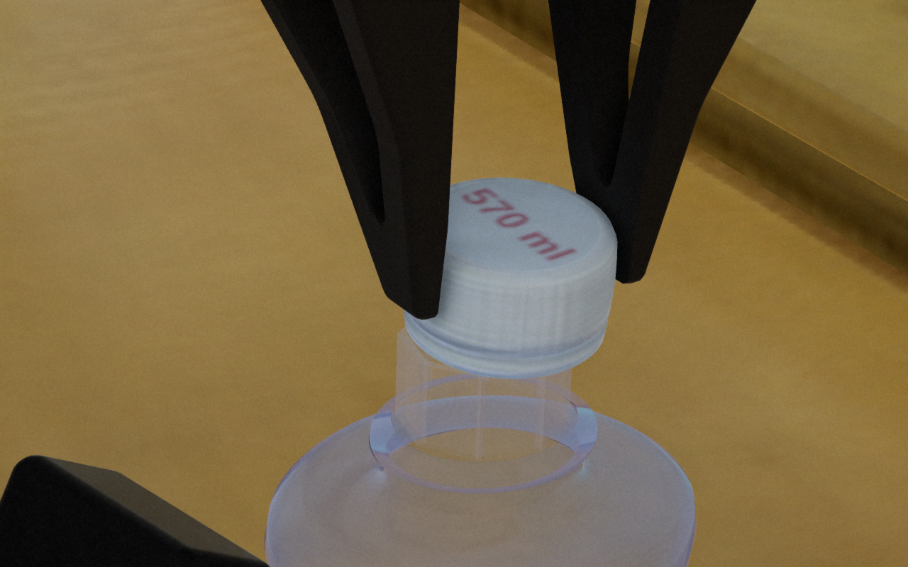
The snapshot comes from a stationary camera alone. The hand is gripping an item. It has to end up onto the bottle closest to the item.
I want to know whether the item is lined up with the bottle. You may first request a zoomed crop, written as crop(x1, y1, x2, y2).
crop(350, 140, 690, 480)
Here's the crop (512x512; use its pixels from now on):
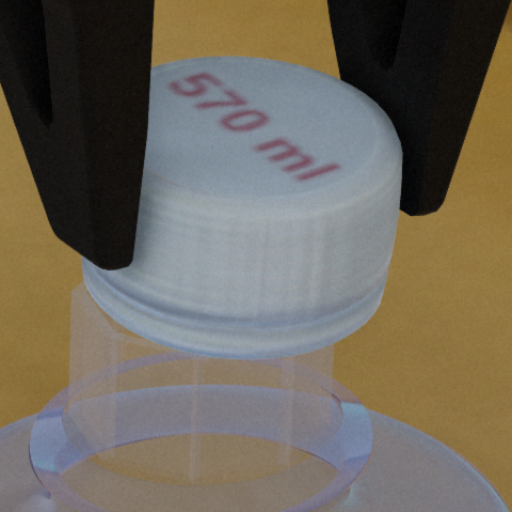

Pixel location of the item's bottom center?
[232, 278]

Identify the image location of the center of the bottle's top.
[204, 296]

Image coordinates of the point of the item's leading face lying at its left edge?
[80, 268]

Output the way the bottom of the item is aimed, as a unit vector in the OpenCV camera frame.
[-0.06, 0.85, 0.52]

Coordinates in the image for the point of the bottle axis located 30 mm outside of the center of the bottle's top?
[211, 37]

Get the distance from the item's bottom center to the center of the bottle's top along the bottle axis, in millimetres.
1.9

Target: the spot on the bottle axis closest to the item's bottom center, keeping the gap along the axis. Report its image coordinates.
[204, 280]

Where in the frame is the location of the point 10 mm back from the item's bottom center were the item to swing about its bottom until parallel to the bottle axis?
[235, 193]

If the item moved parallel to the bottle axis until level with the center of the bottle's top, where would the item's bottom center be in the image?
[232, 295]

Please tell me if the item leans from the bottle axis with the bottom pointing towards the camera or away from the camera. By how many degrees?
5° away

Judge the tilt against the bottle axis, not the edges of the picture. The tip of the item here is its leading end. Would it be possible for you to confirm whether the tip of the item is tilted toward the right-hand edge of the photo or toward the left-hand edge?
It is tilted toward the left-hand edge.

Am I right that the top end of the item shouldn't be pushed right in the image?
Yes

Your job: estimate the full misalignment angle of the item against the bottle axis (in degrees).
6
